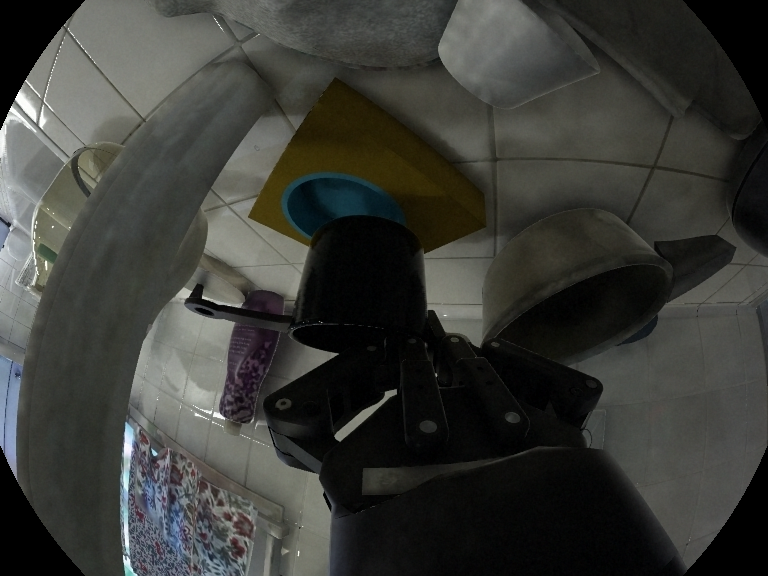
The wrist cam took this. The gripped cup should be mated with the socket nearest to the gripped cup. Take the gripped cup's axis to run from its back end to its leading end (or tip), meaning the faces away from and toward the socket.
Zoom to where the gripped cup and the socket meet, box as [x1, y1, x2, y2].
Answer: [260, 70, 520, 330]
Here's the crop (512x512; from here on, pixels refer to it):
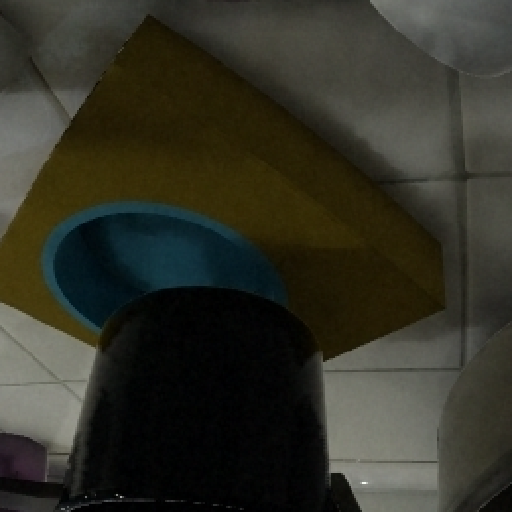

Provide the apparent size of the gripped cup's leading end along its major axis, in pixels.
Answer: 214 px

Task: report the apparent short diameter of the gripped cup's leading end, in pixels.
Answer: 116 px

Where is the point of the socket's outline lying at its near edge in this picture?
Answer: (175, 216)

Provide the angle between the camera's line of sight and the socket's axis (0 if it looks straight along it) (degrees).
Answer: 54°

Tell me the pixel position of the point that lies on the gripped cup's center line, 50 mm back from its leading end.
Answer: (196, 500)

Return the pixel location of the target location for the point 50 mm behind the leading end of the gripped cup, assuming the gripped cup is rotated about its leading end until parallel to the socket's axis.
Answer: (180, 498)

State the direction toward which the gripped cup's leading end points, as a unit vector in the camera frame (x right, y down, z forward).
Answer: [0.06, -0.91, 0.41]

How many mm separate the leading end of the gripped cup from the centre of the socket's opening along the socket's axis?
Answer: 17 mm

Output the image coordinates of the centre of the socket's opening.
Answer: (161, 293)

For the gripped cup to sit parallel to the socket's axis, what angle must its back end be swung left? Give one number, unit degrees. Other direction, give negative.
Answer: 5

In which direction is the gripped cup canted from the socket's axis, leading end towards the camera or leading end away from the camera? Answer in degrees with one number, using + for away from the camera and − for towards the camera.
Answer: 1

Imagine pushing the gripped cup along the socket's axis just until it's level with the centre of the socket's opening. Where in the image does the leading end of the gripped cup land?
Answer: (220, 307)
